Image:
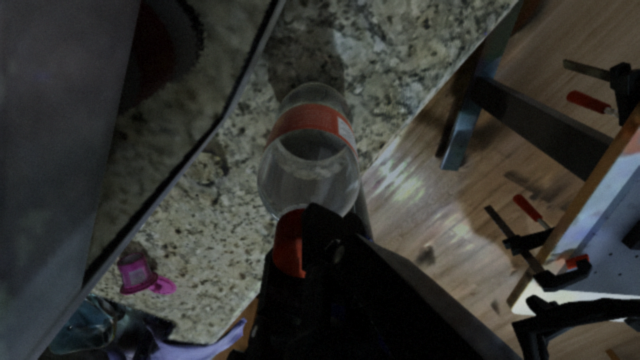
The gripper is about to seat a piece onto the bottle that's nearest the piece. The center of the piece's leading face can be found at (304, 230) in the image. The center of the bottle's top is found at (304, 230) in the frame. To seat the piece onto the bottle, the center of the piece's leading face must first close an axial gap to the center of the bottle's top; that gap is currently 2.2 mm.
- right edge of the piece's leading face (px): (332, 232)
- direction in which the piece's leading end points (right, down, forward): [-0.01, -0.55, 0.84]
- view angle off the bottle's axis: 42 degrees
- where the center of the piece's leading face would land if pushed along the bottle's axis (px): (304, 227)

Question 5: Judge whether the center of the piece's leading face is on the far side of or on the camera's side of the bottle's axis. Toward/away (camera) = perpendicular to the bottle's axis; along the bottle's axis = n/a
camera's side

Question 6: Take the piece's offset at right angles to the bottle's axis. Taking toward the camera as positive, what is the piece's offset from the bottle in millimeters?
2.1 mm

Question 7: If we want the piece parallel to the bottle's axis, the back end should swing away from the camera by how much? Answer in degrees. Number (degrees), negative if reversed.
-1

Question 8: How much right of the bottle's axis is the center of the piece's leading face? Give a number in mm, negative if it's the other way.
+0.2
